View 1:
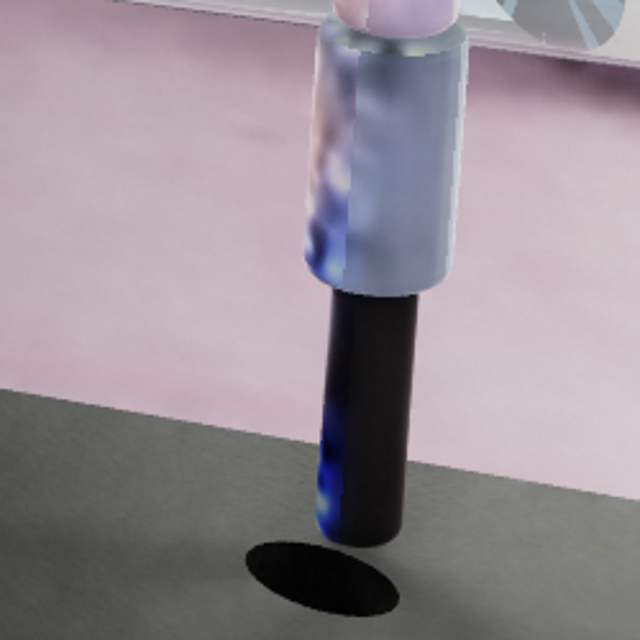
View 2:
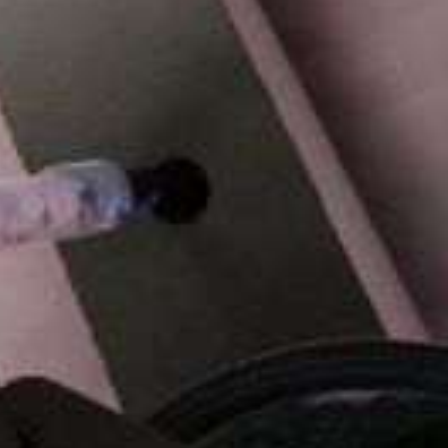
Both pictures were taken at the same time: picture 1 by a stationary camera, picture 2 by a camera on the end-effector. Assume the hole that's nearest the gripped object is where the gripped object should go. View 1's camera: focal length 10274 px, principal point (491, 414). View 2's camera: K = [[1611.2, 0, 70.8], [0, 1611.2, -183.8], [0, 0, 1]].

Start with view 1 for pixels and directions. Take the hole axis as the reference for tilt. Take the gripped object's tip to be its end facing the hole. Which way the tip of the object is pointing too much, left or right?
It points too much to the right.
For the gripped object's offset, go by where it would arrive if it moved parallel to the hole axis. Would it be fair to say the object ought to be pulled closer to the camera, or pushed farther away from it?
pulled
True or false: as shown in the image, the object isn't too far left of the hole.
True
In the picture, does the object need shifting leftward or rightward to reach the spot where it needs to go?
It needs shifting leftward.
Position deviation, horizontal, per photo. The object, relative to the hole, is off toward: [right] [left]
Right
